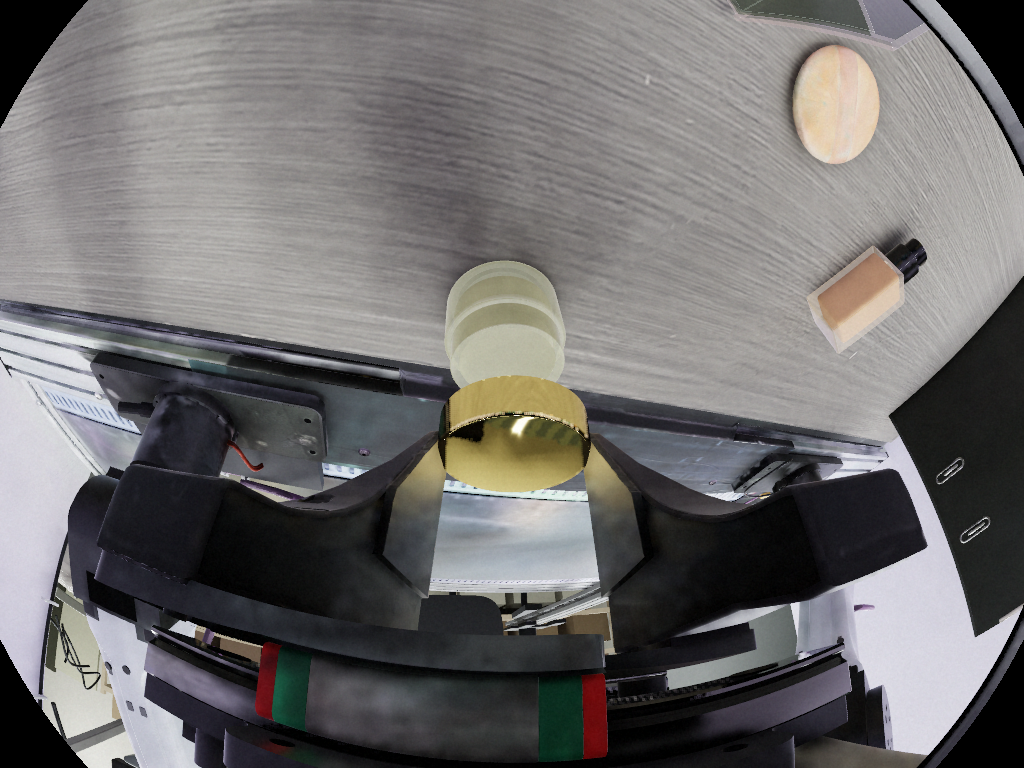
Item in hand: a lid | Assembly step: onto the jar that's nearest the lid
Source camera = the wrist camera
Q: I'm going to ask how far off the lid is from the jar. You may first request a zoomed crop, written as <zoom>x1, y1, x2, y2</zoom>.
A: <zoom>430, 260, 640, 470</zoom>
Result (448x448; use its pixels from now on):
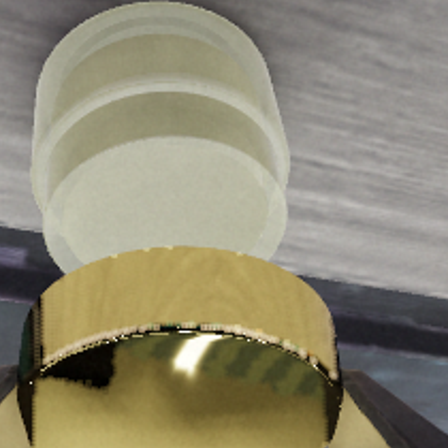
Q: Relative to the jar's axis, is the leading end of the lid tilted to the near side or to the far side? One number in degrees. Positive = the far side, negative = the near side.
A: +0.5
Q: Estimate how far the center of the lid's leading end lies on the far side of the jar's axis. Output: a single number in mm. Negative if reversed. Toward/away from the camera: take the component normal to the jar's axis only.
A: +2
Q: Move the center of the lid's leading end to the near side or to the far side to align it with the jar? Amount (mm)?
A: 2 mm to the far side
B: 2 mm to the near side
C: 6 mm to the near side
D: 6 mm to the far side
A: B
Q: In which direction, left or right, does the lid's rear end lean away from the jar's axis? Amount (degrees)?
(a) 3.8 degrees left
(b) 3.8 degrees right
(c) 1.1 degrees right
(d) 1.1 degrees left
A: a
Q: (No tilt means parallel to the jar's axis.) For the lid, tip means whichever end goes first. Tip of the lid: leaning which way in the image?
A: Right
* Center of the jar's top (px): (166, 229)
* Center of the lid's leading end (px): (178, 350)
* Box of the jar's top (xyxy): [43, 136, 287, 305]
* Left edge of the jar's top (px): (43, 241)
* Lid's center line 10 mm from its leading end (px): (179, 398)
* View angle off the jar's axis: 47.0 degrees
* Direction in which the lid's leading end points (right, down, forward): [-0.01, -0.75, 0.66]
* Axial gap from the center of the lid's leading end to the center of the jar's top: 27 mm
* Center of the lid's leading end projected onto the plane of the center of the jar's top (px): (167, 236)
